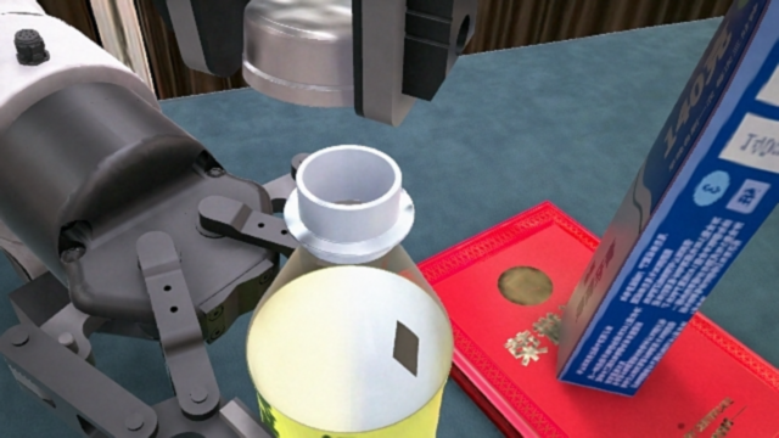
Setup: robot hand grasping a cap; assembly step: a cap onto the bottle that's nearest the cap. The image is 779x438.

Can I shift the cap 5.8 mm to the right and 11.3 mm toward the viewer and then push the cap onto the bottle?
Not yet. That move goes the wrong way. Tilt the cap's rear end 5 degrees to the left and 8 degrees toward the viewer, pivoting on its lower end. Shift the cap 5.8 mm to the right and 11.3 mm away from the viewer. Then slide it straight on.

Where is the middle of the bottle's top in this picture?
(349, 174)

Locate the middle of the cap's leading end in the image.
(319, 76)

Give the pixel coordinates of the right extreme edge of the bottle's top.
(402, 173)

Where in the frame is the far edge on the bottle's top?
(347, 143)

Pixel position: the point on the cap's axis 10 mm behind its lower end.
(322, 23)

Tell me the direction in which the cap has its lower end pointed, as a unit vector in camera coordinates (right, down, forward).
[-0.11, 0.83, 0.55]

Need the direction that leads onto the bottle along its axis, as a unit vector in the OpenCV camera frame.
[-0.04, 0.74, 0.67]

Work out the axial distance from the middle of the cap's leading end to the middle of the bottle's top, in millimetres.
32.2 mm

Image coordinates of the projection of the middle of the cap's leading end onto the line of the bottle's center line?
(348, 48)

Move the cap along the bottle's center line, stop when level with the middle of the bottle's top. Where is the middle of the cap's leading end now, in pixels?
(324, 206)

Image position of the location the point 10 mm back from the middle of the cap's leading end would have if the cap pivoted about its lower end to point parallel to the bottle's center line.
(317, 26)
